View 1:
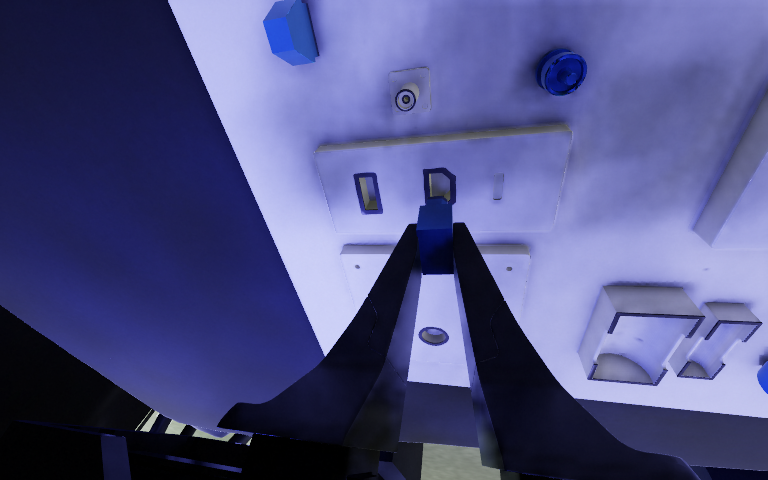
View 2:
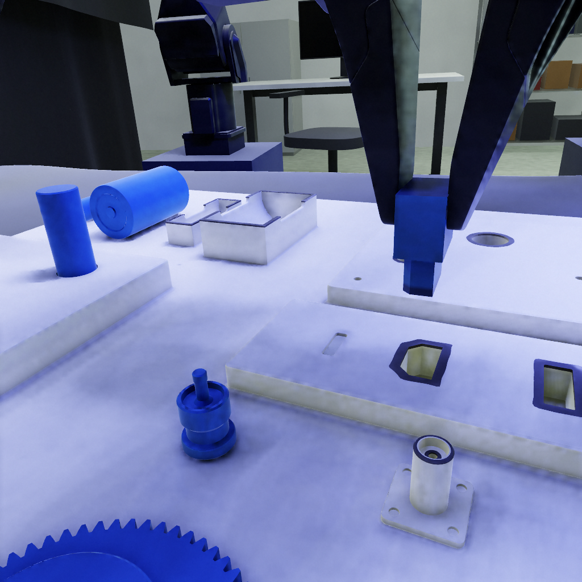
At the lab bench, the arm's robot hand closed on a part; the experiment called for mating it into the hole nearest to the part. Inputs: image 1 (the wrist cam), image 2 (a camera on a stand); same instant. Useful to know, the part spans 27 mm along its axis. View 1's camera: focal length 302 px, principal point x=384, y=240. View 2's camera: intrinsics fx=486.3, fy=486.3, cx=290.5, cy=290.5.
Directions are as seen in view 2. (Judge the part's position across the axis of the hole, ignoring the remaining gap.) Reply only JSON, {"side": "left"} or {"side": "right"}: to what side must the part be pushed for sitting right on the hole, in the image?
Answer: {"side": "right"}

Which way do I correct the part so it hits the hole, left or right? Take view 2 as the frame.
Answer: right

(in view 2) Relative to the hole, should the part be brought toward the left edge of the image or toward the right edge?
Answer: It should be brought toward the right edge.

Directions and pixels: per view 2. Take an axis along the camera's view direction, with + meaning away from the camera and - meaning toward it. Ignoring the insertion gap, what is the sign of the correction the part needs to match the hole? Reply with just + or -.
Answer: +

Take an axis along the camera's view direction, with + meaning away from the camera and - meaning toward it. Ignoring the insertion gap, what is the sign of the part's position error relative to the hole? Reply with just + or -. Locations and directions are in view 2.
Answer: -

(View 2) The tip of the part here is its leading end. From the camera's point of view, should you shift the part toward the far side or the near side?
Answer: The far side
